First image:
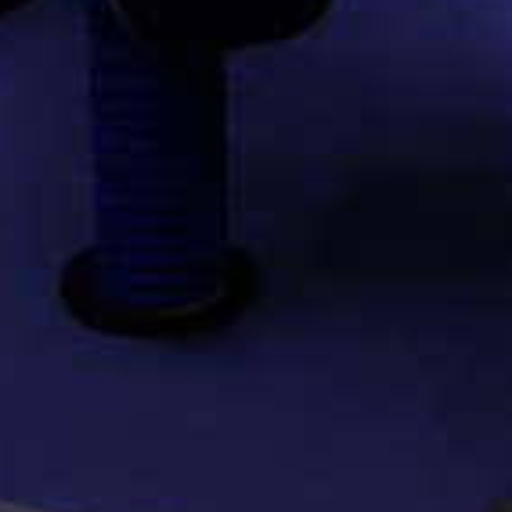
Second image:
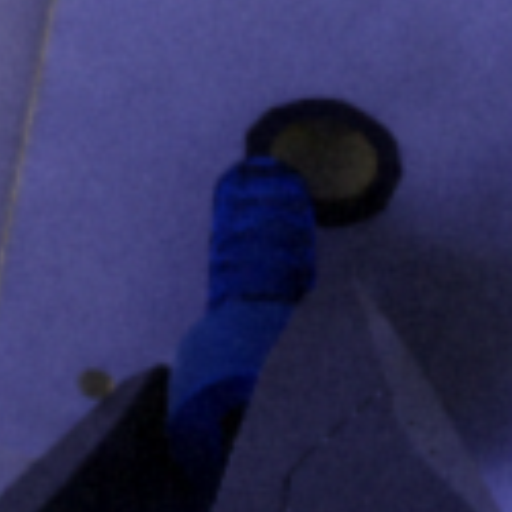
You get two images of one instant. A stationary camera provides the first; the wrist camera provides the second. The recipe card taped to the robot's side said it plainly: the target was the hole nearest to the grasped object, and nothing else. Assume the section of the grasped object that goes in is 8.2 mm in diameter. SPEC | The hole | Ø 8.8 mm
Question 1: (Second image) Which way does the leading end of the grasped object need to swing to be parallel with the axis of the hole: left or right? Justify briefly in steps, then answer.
Leading end at (263, 199)
20 mm back along its center line: (259, 365)
If it were straight, that would be at (235, 368)
The difference has a component of 23.6 px right
At about 13.71 px/mm, that's 23.6 / 13.71 = 1.7 mm
Its tail end leans asin(1.7 / 20) = 5° that way, so its leading end points left
=> Right
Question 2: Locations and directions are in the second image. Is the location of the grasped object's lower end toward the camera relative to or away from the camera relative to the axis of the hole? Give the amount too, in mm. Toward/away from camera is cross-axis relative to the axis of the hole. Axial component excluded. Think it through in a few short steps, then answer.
The second image: leading end at (263, 199), hole at (322, 163)
The first image: leading end at (162, 277), hole at (158, 282)
Let g be the gap along the axis, d the offset away from the second image's camera, and s the offset to the right in the second image
s ≈ -4.2 mm
In the second image it looks 3.5 mm out along the axis: 0.6 g + 0.8 d + 0.01 s = 3.5
In the first image it looks 0.3 mm out along the axis: 0.84 g - 0.2 d + 0.51 s = 0.3
Solving: g = 3.4 mm, d = 1.9 mm
=> Away, 1.9 mm
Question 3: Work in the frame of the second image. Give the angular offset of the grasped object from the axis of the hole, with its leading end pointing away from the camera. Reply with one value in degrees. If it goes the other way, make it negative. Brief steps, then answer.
If it were straight, the grasped object would be seen about 38° from end-on
It's seen about 36° from end-on
Its tail end leans 38 - 36 = 2° toward the camera, so its leading end points away from the camera
=> +2
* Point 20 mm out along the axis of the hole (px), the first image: (150, 6)
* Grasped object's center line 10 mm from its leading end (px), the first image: (158, 132)
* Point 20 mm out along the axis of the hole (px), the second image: (300, 326)
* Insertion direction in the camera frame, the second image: [0.13, -0.47, 0.87]
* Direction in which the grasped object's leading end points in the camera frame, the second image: [0.04, -0.46, 0.89]
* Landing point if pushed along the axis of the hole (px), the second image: (268, 174)
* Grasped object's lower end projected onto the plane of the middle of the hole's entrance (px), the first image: (163, 322)
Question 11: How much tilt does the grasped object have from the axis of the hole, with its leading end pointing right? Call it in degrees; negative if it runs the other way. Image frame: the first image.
0
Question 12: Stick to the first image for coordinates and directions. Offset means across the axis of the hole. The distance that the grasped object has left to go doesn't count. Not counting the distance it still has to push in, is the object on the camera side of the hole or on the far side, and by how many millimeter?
On the camera side, 4.7 mm.
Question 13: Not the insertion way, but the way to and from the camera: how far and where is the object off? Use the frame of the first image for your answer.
4.7 mm too close to the camera
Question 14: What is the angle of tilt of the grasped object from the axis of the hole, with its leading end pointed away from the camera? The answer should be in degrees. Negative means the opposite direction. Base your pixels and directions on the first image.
-5
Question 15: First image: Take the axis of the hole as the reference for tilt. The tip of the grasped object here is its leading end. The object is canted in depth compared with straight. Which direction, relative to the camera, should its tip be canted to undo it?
Away from the camera
